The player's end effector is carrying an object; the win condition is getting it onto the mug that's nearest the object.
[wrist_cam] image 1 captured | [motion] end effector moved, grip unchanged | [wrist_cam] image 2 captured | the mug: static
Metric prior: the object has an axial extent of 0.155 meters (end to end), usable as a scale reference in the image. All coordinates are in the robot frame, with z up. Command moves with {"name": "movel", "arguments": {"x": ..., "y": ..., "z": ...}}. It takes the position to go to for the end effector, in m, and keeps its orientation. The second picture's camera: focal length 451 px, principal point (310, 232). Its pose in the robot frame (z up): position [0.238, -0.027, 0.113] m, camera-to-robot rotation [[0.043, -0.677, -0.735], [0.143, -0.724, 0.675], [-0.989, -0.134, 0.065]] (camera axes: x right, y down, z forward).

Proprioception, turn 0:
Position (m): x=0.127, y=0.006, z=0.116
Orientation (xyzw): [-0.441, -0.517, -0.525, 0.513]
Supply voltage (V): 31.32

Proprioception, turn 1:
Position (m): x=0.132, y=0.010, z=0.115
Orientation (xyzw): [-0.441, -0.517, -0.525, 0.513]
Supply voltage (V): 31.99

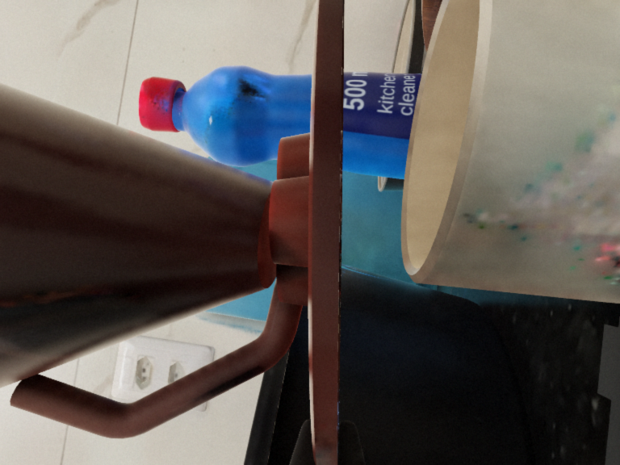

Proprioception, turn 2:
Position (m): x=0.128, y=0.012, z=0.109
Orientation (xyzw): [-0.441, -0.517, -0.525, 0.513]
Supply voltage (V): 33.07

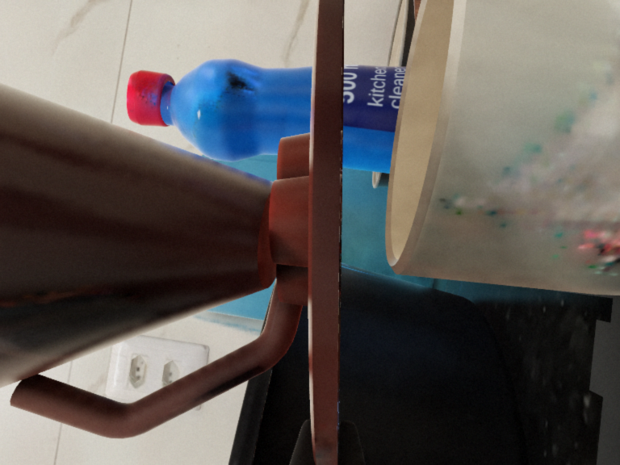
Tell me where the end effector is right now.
x=0.128, y=0.012, z=0.109
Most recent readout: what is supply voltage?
33.07 V
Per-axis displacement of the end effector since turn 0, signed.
x=0.001, y=0.006, z=-0.007
